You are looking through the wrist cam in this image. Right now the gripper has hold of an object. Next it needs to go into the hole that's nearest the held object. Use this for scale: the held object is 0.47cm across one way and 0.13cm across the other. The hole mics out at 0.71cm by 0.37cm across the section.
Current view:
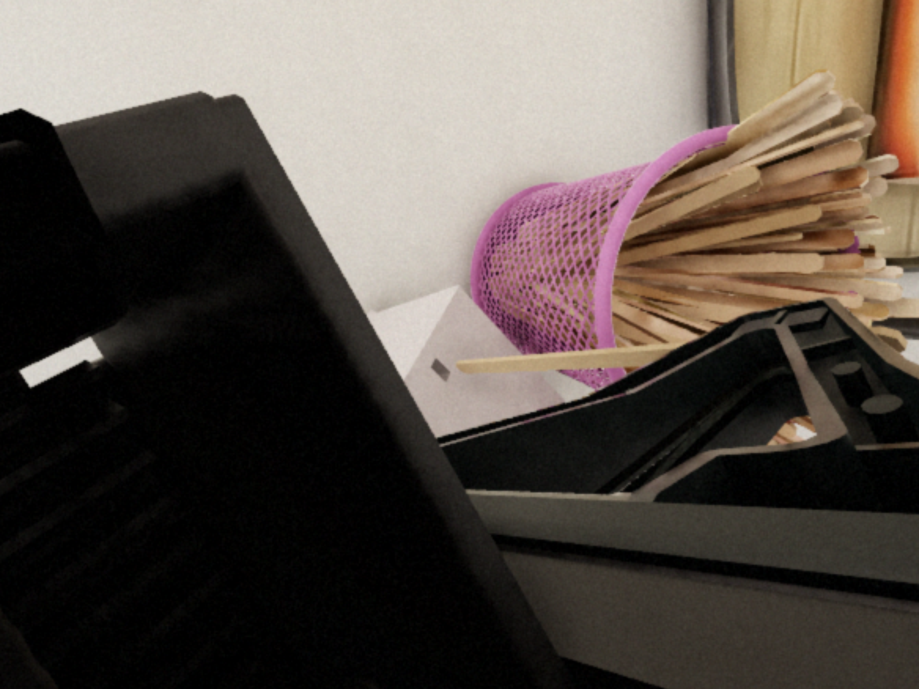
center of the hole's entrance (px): (440, 370)
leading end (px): (459, 367)
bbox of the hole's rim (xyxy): [430, 357, 450, 382]
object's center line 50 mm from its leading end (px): (579, 360)
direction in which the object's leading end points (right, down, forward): [-0.46, 0.13, 0.88]
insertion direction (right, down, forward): [-0.60, 0.20, 0.77]
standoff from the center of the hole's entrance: 5.6 mm
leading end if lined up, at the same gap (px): (452, 367)
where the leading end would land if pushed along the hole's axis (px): (447, 369)
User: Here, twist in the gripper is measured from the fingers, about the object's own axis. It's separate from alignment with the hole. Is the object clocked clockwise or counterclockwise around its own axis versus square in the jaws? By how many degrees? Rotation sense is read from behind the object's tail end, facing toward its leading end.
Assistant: Hard to tell from this view: somewhere between 6.0° counterclockwise and 38.0° counterclockwise. A closer look or another angle would help.
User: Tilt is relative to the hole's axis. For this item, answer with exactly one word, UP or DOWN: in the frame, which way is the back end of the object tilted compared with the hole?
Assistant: DOWN
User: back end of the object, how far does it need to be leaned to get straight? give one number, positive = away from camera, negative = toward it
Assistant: +10.7°
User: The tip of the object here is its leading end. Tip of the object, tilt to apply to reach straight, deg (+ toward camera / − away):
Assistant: 10.7°
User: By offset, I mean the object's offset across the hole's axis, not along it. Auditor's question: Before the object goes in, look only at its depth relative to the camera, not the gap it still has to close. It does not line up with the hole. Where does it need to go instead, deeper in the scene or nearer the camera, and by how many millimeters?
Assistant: Nearer the camera, 2.6 mm
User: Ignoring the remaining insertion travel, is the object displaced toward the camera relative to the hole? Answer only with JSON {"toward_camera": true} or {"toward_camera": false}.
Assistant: {"toward_camera": false}
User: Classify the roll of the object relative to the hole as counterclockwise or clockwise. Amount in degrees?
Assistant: Hard to tell from this view: somewhere between 17.0° clockwise and 14.0° counterclockwise. A closer look or another angle would help.
